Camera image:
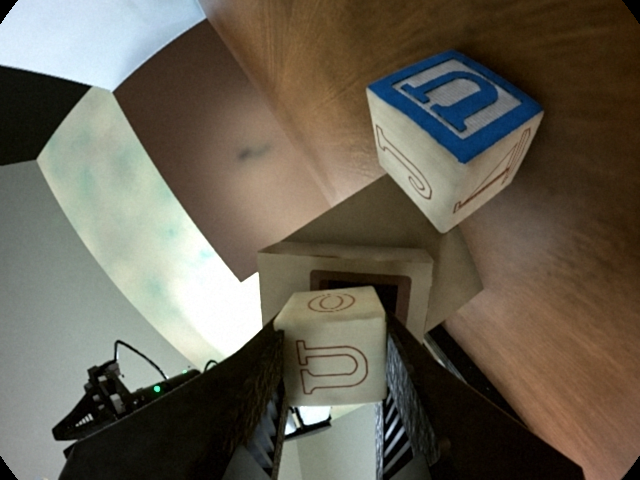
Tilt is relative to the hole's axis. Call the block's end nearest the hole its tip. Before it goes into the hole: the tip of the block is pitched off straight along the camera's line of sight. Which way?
Away from the lens

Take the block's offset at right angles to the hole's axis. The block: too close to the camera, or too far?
Too far

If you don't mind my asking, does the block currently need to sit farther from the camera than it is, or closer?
closer

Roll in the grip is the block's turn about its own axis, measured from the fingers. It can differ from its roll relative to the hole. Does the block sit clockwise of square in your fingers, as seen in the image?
No

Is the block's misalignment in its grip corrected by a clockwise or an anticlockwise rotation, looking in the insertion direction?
Clockwise

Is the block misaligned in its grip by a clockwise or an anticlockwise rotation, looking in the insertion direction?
Anticlockwise

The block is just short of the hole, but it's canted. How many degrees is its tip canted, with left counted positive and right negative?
+7°

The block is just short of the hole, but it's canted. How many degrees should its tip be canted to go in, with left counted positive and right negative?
-7°

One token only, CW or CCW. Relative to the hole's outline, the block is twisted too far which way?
CCW

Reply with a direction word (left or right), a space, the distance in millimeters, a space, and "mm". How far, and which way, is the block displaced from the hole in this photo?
left 6.8 mm

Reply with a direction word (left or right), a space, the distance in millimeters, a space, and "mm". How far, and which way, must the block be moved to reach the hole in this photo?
right 6.8 mm
